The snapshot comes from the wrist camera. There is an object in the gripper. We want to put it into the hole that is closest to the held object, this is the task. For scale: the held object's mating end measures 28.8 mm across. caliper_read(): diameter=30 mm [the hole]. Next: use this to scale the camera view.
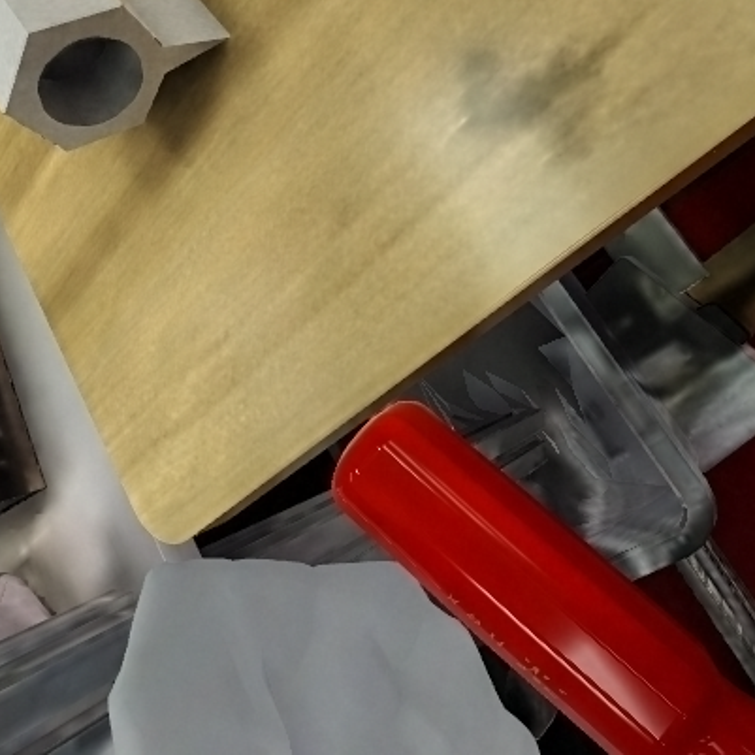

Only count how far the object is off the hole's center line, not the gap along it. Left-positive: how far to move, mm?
2 mm

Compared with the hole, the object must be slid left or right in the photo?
Left

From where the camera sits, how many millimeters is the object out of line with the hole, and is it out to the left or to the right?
2 mm, to the right

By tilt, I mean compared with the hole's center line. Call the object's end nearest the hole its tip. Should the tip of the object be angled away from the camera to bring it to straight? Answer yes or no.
yes

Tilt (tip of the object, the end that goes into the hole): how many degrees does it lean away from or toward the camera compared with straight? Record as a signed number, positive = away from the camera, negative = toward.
-3°

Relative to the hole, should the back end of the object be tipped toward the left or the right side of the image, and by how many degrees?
Toward the left side, 12 degrees

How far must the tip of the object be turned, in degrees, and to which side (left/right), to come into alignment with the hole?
12 degrees, right

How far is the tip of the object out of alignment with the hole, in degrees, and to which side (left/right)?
12 degrees, left
